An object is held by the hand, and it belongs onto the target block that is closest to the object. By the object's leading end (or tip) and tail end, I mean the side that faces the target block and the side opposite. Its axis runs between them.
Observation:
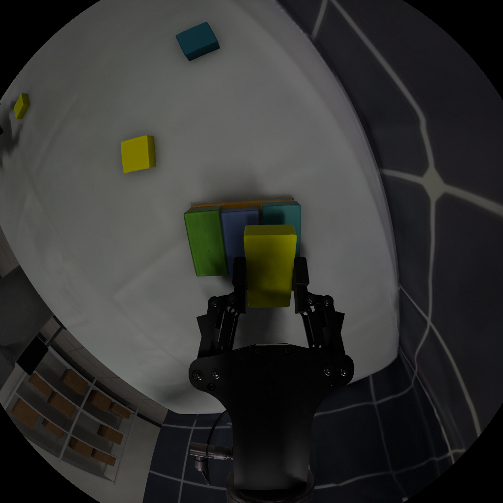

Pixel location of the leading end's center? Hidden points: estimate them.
(269, 263)
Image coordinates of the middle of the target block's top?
(242, 246)
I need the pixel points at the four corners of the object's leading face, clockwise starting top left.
(244, 224), (293, 224), (287, 294), (249, 294)
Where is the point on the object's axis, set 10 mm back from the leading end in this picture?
(269, 272)
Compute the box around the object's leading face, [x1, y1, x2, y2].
[244, 224, 293, 294]
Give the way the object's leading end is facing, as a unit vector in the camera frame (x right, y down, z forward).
[0.03, -0.53, 0.85]
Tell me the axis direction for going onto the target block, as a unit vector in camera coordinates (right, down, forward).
[0.02, -0.43, 0.90]
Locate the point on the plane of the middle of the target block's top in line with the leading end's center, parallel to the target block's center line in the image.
(267, 247)
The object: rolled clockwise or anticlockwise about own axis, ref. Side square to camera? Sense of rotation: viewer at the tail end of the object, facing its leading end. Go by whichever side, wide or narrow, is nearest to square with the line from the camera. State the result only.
Clockwise
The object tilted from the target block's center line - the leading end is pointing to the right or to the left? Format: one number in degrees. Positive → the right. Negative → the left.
1
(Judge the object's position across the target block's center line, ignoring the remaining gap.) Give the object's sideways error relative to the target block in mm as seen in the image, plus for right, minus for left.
+20 mm
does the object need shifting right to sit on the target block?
no
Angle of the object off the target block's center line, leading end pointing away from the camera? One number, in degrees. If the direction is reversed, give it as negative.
-6
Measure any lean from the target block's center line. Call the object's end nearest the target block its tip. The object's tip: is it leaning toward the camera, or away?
toward
